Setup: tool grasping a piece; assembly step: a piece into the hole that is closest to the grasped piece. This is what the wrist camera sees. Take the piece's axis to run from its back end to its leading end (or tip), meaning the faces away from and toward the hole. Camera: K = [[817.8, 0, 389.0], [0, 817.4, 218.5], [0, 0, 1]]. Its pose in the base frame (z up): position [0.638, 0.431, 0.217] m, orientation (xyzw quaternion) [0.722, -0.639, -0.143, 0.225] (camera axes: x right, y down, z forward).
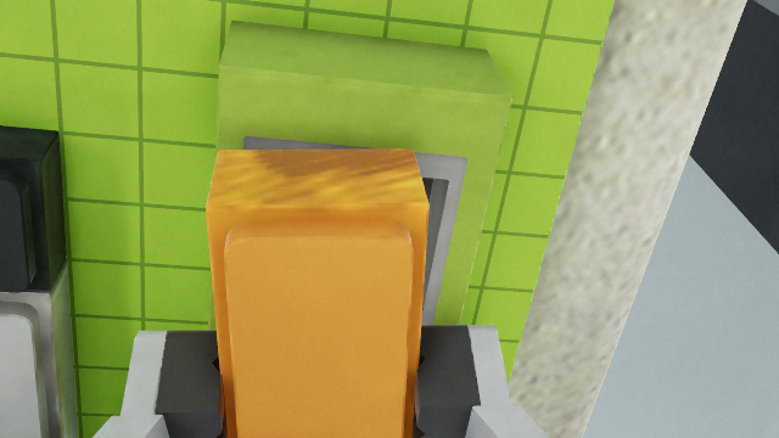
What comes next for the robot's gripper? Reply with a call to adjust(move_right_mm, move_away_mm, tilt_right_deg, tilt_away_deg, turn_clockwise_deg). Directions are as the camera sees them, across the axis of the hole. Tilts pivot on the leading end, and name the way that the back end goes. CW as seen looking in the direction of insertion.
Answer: adjust(3.1, 14.3, -1, 1, 6)
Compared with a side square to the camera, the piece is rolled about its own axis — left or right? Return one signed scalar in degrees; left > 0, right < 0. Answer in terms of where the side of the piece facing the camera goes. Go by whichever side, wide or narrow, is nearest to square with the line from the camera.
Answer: -1
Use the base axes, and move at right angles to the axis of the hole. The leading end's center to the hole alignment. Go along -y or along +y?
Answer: -y
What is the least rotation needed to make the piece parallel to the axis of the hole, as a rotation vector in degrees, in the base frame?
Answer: [0, -1, 0]
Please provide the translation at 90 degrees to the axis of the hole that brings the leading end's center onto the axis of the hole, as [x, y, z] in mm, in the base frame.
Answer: [-13.8, -4.8, 0.0]
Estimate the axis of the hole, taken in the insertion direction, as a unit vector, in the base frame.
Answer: [0.00, 0.00, -1.00]
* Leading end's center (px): [318, 308]
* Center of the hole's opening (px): [334, 317]
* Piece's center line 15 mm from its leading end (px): [320, 362]
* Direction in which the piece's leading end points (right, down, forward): [-0.09, -0.49, 0.86]
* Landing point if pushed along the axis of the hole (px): [318, 259]
